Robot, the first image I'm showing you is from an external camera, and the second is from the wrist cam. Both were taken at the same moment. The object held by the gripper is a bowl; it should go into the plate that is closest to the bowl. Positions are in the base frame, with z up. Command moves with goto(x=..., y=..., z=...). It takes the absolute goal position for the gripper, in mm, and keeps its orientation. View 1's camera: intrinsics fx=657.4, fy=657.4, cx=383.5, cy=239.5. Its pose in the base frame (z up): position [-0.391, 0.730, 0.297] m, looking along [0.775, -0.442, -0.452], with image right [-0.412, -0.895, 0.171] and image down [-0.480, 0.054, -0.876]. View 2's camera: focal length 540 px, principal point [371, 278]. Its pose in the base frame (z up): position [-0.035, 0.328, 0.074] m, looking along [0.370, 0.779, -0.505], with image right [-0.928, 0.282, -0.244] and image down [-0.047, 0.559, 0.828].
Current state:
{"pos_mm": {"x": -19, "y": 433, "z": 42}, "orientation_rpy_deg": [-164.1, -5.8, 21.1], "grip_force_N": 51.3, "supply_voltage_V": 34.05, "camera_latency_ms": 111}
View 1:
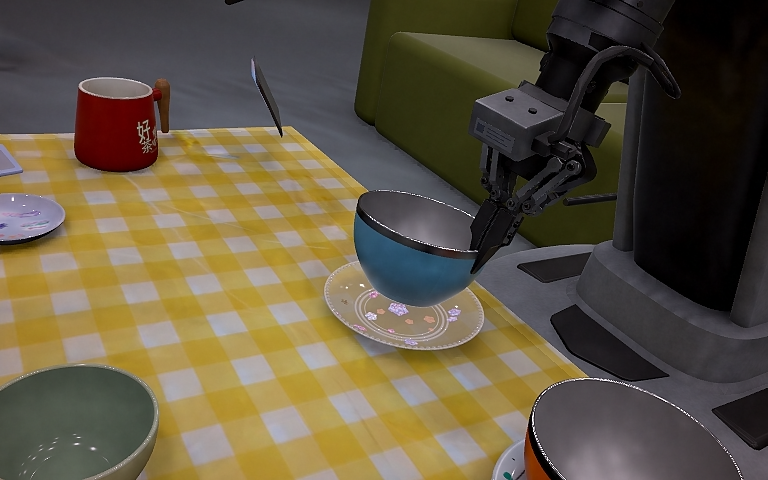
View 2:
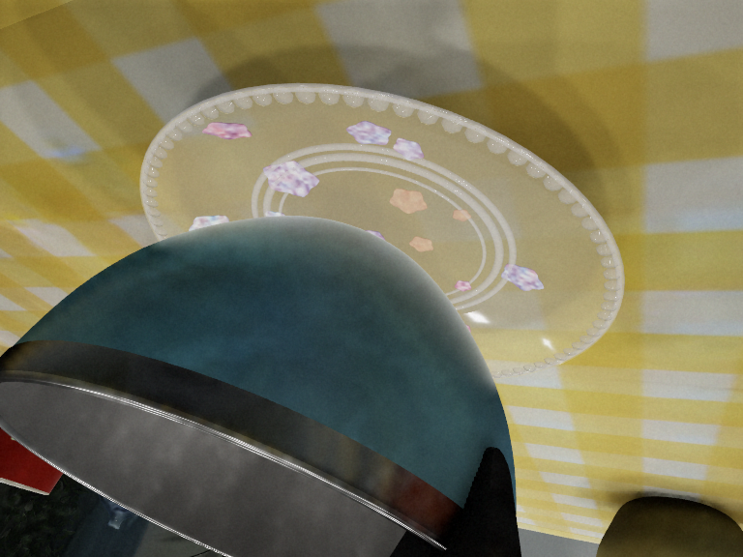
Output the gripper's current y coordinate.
433
